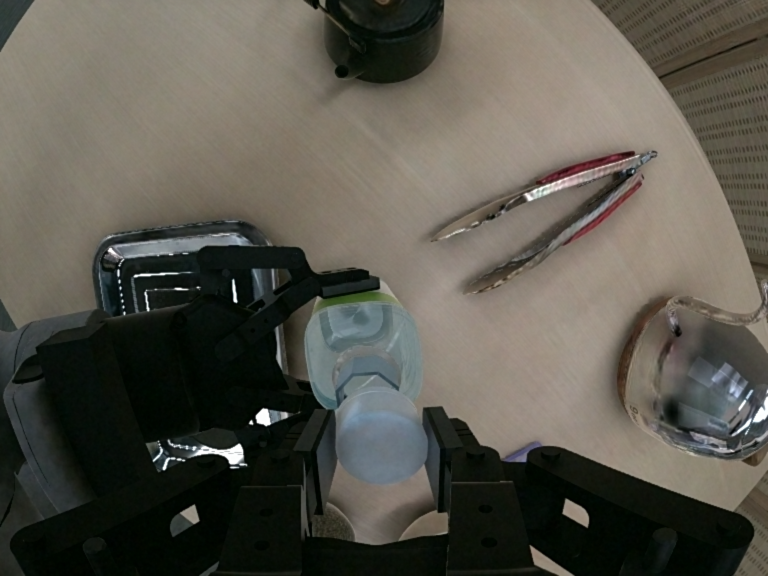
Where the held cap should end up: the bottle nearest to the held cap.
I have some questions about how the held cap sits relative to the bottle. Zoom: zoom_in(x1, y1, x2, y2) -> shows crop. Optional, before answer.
zoom_in(290, 340, 450, 500)
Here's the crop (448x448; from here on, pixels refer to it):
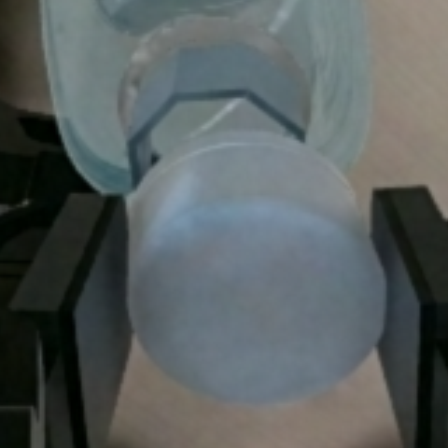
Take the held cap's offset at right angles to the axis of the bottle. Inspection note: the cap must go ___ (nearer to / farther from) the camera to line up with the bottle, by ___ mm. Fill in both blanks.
Nearer to, 4 mm
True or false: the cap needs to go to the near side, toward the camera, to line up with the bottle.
True
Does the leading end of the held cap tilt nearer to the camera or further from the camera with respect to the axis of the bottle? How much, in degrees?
further, 2°
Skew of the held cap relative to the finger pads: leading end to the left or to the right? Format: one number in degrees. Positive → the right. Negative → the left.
0
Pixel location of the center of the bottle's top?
[217, 170]
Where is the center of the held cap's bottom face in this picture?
[244, 232]
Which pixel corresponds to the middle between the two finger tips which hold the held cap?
[249, 279]
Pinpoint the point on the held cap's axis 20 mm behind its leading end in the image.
[244, 316]
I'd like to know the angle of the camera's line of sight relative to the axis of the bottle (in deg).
29°
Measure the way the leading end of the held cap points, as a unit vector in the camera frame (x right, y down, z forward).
[-0.01, -0.16, 0.99]
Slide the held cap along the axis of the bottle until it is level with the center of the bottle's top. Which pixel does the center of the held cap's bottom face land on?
[244, 192]
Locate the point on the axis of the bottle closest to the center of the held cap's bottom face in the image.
[216, 209]
